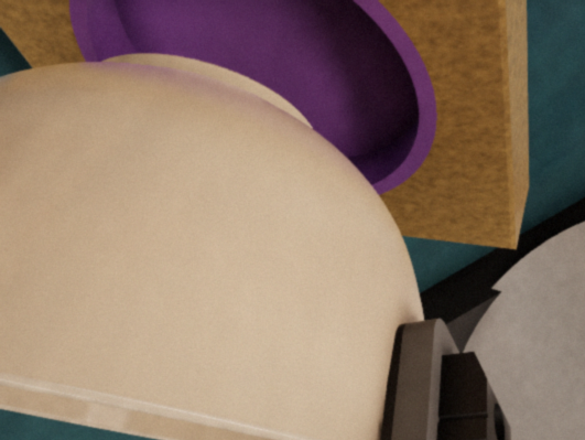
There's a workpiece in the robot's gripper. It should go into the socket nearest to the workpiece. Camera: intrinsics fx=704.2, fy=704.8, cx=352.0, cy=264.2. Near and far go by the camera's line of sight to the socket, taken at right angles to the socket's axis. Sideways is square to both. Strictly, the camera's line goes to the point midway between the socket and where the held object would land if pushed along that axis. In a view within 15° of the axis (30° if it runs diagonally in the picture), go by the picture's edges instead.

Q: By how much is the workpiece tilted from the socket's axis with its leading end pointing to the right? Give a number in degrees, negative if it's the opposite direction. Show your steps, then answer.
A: Leading end at (203, 123)
50 mm back along its center line: (142, 350)
If it were straight, that would be at (100, 329)
The difference has a component of 47.0 px to the right
At about 5.51 px/mm, that's 47.0 / 5.51 = 8.5 mm
Its tail end leans asin(8.5 / 50) = 10° that way, so its leading end points to the left
Final answer: -10
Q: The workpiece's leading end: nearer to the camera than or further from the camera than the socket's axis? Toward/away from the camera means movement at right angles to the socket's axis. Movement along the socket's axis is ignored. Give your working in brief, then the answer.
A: Leading end at (203, 123), socket at (252, 89)
Gap along the axis ≈ 18.7 mm
Pushed straight in, it lands at (234, 61)
Its miss has a component of 16.6 px nearer to the camera
Scale that way ≈ 2.71 px/mm
Offset = 16.6 / 2.71 = 6.1 mm
Final answer: Nearer
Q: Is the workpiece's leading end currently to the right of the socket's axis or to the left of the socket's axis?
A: Left
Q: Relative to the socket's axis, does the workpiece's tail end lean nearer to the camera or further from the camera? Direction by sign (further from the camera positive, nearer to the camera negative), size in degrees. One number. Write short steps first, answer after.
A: If it were straight, the workpiece would be seen about 57° from end-on
It's seen about 64° from end-on
Its tail end leans 64 - 57 = 7° further from the camera, so its leading end points nearer to the camera
Final answer: 7
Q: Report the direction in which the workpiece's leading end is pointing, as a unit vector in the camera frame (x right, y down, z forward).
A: [0.17, -0.94, 0.30]
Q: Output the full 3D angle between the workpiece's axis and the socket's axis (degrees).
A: 12
